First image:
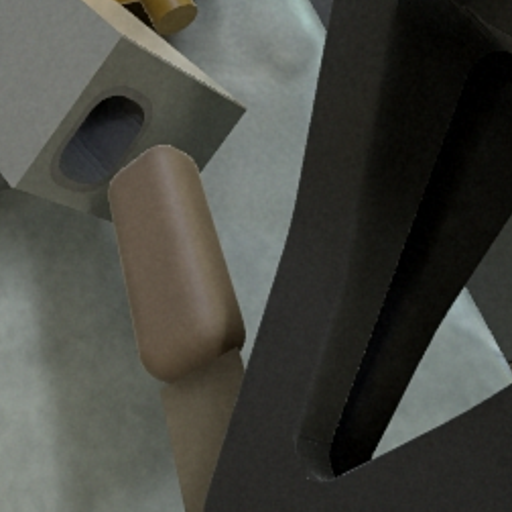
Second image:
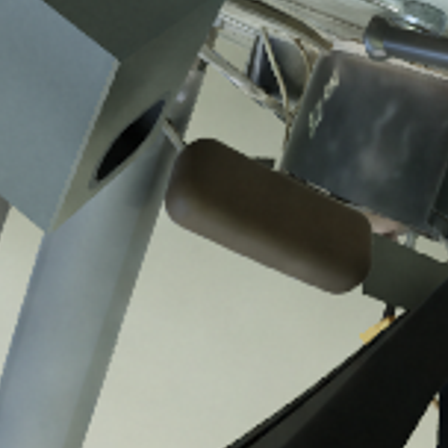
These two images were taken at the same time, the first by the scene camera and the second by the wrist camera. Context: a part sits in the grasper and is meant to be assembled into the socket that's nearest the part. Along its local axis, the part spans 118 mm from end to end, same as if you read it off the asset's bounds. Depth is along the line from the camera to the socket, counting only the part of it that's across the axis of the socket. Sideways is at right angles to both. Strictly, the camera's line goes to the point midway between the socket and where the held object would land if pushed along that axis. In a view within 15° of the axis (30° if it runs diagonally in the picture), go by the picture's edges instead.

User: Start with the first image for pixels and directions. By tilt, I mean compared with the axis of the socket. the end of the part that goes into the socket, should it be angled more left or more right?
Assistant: left

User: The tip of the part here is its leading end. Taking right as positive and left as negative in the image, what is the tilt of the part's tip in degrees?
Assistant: 24°

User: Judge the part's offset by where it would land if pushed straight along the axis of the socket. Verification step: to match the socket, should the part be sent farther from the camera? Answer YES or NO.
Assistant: NO

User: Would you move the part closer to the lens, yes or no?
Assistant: Yes

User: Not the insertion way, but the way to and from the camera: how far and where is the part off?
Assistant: 1.9 mm too far from the camera

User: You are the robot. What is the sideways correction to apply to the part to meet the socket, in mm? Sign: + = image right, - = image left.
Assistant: -2.6 mm

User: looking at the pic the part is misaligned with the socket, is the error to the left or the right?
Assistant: to the right

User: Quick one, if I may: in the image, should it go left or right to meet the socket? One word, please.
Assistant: left
